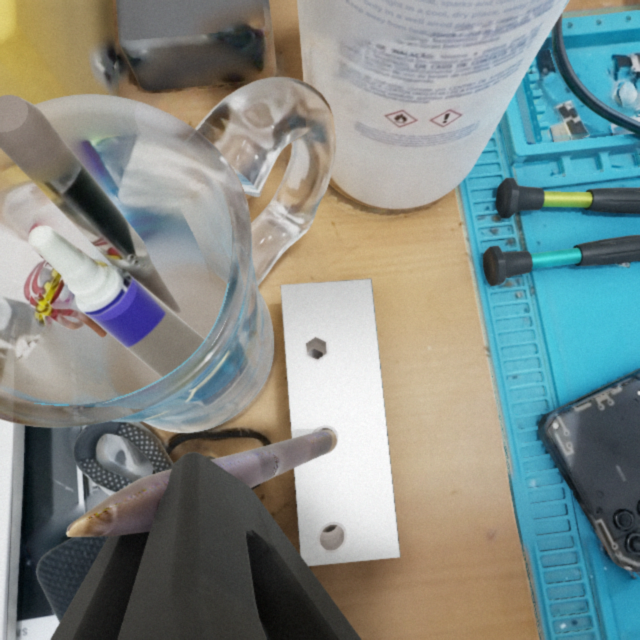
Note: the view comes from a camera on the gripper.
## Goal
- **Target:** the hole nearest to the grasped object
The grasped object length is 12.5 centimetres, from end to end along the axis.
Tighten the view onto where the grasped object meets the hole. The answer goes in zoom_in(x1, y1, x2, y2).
zoom_in(290, 400, 390, 500)
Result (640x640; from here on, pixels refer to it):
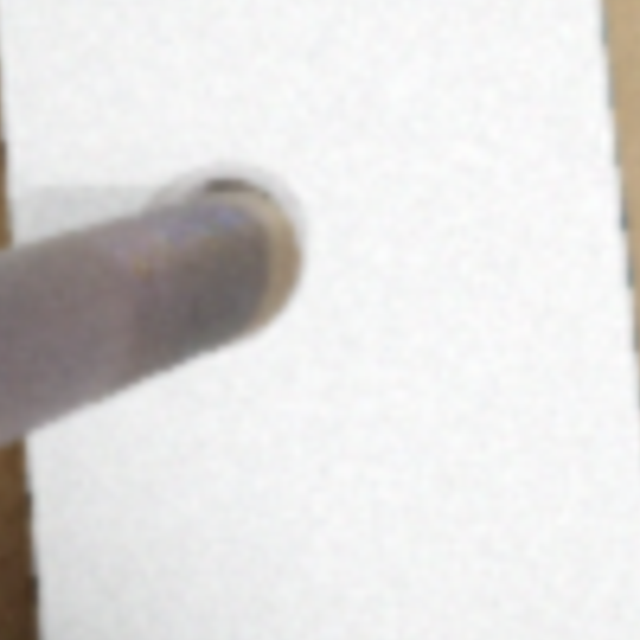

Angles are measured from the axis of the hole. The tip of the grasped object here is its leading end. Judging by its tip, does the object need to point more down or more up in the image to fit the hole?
down

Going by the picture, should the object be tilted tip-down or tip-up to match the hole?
tip-down

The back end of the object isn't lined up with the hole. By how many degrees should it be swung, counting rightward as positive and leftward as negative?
+15°

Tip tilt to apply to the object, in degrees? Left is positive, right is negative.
+15°

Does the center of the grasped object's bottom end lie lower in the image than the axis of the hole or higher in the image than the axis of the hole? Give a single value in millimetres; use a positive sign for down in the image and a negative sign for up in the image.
-0.1
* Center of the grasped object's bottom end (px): (234, 264)
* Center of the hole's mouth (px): (218, 256)
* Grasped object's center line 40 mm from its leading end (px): (15, 343)
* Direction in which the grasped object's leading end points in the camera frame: [0.23, 0.14, 0.96]

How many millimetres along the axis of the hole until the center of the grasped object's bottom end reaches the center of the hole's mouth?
Hard to tell from nearly end-on: probably 9 to 30 mm. A look from the side would settle it.
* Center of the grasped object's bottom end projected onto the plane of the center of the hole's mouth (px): (220, 254)
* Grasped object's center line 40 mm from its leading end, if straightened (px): (279, 296)
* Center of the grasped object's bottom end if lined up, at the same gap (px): (232, 267)
